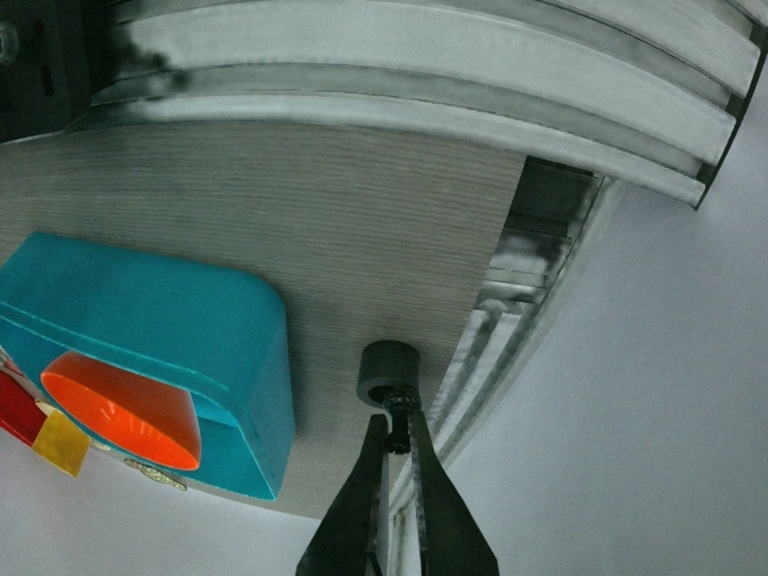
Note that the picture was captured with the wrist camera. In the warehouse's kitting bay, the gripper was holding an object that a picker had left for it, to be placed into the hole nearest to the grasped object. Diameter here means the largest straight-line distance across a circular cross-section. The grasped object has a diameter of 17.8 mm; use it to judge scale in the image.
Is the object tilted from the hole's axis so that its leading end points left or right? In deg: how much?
1.1° right
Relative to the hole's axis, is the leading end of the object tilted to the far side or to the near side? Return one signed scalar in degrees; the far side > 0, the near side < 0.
6.0
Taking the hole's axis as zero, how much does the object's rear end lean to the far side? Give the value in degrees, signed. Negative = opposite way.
-6.0
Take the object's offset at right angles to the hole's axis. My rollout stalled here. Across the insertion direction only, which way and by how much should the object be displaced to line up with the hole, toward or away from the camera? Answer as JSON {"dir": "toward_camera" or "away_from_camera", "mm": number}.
{"dir": "away_from_camera", "mm": 5.7}
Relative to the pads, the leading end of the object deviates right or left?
right
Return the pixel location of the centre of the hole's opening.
(387, 395)
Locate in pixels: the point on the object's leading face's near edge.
(404, 387)
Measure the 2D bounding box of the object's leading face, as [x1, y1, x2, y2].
[384, 387, 421, 408]
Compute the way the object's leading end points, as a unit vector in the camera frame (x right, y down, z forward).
[0.11, -0.61, 0.79]
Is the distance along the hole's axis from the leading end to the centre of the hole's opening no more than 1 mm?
no
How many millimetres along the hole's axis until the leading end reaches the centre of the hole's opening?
4.0 mm
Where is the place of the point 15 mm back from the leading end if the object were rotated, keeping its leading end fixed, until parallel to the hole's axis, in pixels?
(401, 427)
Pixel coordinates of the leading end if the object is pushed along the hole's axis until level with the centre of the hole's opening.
(403, 390)
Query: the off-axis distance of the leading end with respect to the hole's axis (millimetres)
9.4
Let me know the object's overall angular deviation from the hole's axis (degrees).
6.1
